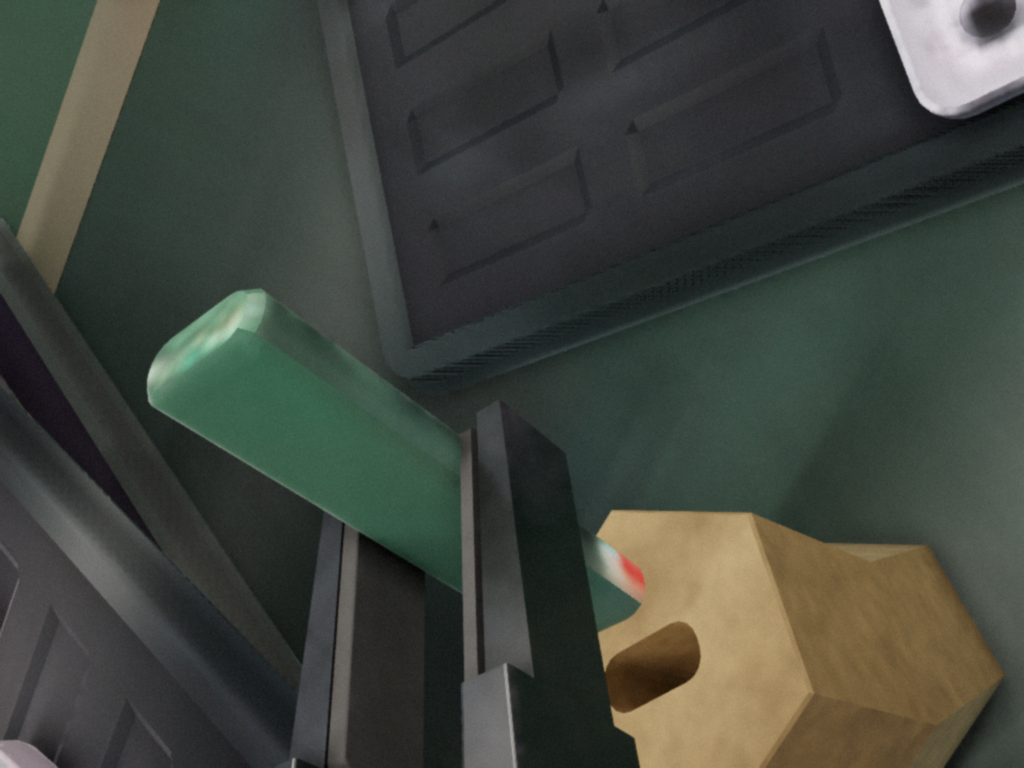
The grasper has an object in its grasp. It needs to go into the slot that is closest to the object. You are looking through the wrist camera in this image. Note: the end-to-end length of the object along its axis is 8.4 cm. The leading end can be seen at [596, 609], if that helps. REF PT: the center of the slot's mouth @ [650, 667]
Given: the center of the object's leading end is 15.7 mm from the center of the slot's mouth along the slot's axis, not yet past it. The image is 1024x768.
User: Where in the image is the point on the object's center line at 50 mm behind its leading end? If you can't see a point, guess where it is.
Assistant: [388, 470]
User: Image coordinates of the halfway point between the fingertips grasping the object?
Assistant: [443, 482]
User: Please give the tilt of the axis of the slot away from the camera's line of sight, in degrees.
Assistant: 41°
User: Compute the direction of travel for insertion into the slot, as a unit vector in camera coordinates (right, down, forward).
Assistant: [0.72, 0.32, 0.62]
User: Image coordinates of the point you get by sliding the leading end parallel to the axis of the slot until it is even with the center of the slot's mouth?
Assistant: [657, 626]
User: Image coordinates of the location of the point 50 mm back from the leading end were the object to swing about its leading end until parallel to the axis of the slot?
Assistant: [350, 540]
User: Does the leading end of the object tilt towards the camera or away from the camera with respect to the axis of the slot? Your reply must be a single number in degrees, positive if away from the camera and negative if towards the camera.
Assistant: +3
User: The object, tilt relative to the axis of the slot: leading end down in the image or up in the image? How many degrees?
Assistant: Down, 12°
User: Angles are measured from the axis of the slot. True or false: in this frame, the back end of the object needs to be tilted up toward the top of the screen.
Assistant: False
